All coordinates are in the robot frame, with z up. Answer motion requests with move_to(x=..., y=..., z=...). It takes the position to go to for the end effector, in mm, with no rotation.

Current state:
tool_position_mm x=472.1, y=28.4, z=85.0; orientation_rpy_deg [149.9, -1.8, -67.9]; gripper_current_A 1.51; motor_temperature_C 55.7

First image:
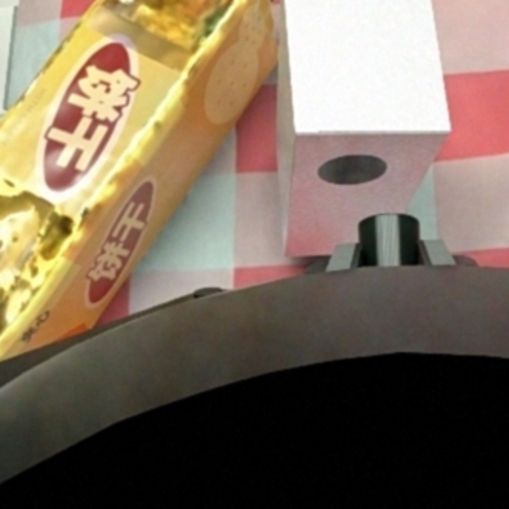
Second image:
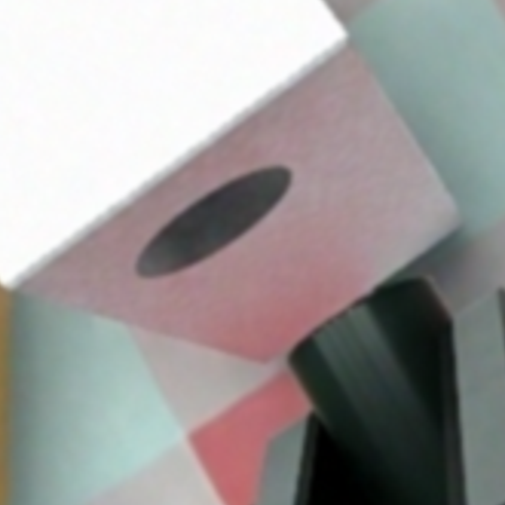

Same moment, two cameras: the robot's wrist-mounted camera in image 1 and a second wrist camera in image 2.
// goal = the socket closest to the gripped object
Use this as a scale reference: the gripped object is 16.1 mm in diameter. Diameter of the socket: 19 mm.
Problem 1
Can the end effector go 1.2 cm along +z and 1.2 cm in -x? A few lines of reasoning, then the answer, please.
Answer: Now at x=472.1, y=28.4, z=85.0
Move by x=-12.0, y=0.0, z=12.0
x: 472.1 - 12.0 = 460.1
y: 28.4 + 0.0 = 28.4
z: 85.0 + 12.0 = 97.0
Answer: move_to(x=460.1, y=28.4, z=97.0)

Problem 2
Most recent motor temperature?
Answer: 55.7 C
